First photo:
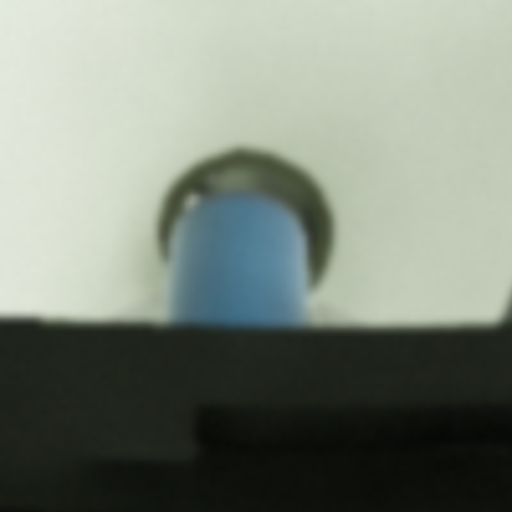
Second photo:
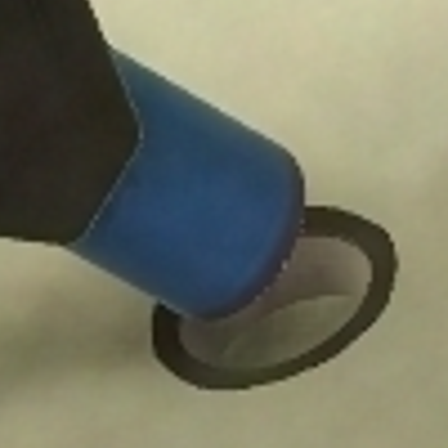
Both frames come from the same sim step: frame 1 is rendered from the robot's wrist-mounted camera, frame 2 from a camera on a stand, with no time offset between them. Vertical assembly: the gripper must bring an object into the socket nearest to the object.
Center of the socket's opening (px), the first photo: (246, 235)
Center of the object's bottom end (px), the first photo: (238, 244)
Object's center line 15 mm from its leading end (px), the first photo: (236, 315)
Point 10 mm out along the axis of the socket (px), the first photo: (238, 241)
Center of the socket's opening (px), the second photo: (273, 298)
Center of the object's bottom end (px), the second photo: (237, 233)
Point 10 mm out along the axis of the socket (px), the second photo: (234, 210)
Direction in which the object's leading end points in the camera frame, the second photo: [0.67, 0.39, 0.63]
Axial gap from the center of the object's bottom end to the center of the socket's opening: 8 mm
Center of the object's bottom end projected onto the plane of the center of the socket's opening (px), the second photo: (267, 299)
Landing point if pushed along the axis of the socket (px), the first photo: (244, 238)
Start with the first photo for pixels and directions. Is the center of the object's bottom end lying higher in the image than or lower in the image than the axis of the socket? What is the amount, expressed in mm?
Lower, 1 mm
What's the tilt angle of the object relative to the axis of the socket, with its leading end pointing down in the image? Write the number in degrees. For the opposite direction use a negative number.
-28
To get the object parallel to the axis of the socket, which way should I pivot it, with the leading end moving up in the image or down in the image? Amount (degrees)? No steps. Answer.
Down, 28°
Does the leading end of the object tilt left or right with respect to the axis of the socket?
Left
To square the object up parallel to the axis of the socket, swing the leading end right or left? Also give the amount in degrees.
Right, 5°
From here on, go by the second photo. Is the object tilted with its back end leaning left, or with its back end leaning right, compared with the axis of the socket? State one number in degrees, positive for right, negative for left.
-27
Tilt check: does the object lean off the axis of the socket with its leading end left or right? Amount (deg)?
Right, 27°
